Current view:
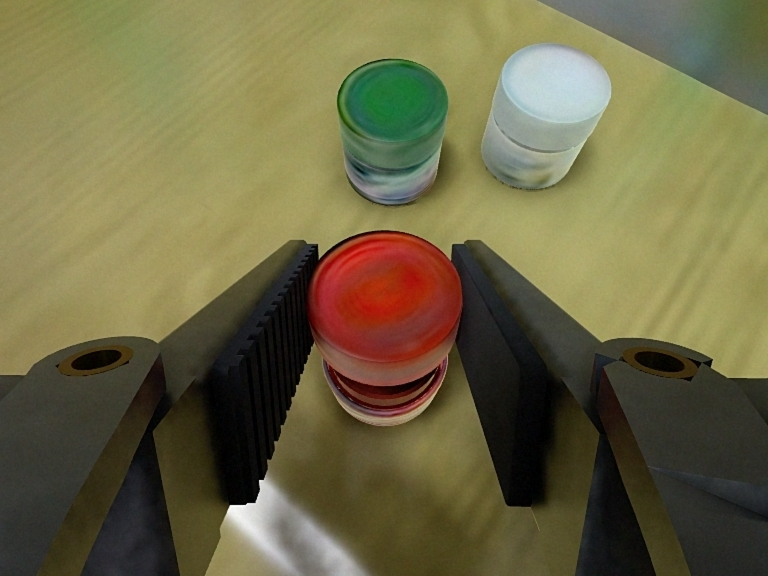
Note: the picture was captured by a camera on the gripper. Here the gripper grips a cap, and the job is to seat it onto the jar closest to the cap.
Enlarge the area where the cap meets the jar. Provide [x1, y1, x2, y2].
[240, 220, 460, 440]
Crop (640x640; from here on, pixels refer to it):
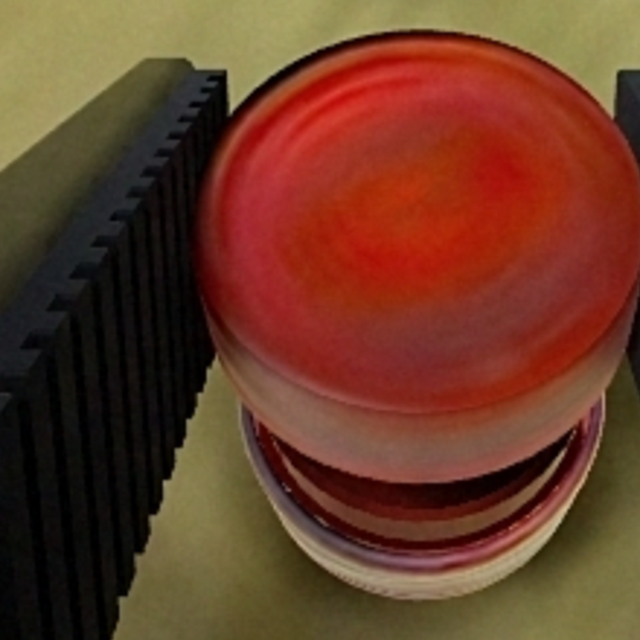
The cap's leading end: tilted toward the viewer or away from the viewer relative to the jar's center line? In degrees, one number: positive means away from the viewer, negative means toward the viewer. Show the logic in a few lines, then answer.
If it were straight, the cap would be seen about 20° from end-on
It's seen about 30° from end-on
Its top leans 30 - 20 = 10° away from the viewer, so its leading end points toward the viewer
So: -10
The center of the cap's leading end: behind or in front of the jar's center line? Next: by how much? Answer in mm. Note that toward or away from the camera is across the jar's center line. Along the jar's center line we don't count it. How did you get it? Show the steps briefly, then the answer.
Leading end at [420, 283], jar at [421, 349]
Gap along the axis ≈ 5.5 mm
Pushed straight on, it lands at [420, 305]
Its miss has a component of 43.4 px away from the viewer
Scale that way ≈ 11.61 px/mm
Offset = 43.4 / 11.61 = 3.7 mm
So: Behind, 3.7 mm
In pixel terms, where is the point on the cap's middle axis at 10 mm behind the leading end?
[418, 215]
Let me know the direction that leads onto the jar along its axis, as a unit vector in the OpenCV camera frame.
[0.00, 0.40, 0.92]
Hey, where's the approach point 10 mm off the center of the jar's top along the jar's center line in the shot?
[421, 309]
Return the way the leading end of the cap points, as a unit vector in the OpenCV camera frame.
[0.01, 0.55, 0.83]
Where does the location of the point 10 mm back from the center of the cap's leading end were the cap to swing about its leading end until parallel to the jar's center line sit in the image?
[420, 236]
